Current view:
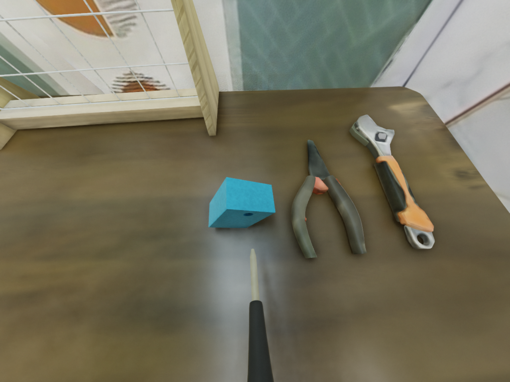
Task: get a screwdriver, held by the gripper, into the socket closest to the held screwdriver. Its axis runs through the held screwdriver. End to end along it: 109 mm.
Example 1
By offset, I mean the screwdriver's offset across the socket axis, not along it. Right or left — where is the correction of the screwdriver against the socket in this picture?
Left
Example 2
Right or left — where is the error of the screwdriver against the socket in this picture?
Right
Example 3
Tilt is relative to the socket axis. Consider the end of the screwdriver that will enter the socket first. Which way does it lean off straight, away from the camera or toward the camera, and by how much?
Away from the camera, 26°
